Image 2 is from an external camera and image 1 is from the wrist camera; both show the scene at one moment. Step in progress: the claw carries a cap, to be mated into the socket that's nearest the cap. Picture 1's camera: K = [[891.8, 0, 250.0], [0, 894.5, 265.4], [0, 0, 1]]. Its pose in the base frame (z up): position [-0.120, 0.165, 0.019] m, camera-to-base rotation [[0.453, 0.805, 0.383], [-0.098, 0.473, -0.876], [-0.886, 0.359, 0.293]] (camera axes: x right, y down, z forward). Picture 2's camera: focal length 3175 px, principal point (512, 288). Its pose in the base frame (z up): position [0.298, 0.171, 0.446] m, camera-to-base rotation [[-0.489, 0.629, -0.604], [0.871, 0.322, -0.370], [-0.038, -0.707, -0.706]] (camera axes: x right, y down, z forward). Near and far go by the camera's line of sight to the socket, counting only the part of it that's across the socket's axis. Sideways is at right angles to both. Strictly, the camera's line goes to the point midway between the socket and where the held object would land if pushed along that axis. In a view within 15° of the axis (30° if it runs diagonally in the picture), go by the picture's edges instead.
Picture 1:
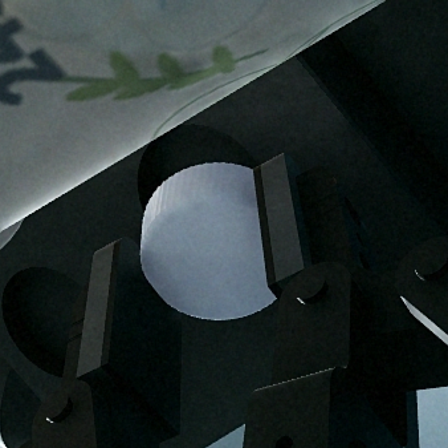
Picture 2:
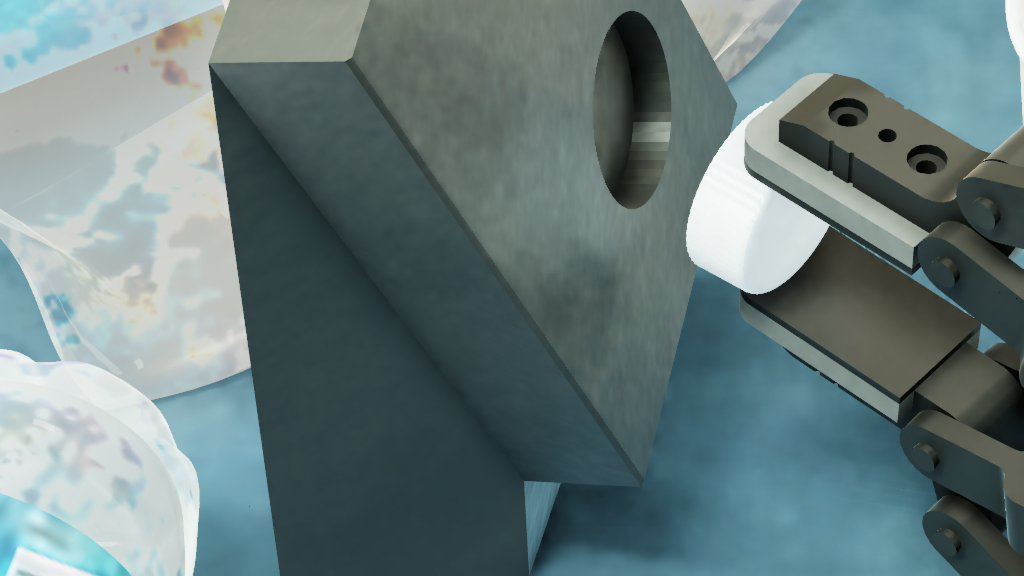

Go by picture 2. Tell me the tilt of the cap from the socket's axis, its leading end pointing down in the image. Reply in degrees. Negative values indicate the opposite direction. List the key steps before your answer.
Leading end at (741, 183)
10 mm back along its center line: (789, 210)
If it were straight, that would be at (797, 184)
The difference has a component of 26.1 px down in the image
At about 5.94 px/mm, that's 26.1 / 5.94 = 4.4 mm
Its back end leans asin(4.4 / 10) = 26° that way, so its leading end points up in the image
Final answer: -26
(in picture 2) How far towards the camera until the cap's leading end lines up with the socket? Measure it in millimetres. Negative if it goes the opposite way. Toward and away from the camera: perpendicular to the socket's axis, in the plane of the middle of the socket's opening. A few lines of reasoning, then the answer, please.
Picture 2: leading end at (741, 183), socket at (633, 110)
Picture 1: leading end at (219, 228), socket at (201, 195)
Let g be the gap along the axis, d the offset away from picture 2's camera, and s the offset downward in picture 2
s ≈ 12.5 mm
In picture 2 it looks 18.4 mm out along the axis: 0.92 g + 0.4 d = 18.4
In picture 1 it looks 1.2 mm out along the axis: 0.56 g - 0.67 d - 0.49 s = 1.2
Solving: g = 18.2 mm, d = 4.2 mm
Final answer: 4.2
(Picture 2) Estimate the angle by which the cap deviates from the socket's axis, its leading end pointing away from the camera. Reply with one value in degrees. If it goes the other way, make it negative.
5
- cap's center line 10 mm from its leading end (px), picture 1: (218, 256)
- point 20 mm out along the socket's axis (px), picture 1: (159, 228)
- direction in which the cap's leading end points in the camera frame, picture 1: [-0.02, -0.59, 0.81]
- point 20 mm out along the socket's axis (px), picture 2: (742, 109)
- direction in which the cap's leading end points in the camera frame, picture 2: [-0.77, -0.46, 0.44]
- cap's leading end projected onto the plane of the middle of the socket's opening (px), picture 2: (642, 182)
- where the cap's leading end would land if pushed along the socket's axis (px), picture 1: (253, 198)
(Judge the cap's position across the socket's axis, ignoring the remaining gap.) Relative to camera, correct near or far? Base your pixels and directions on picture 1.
Far
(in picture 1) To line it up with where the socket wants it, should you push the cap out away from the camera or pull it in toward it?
Push out
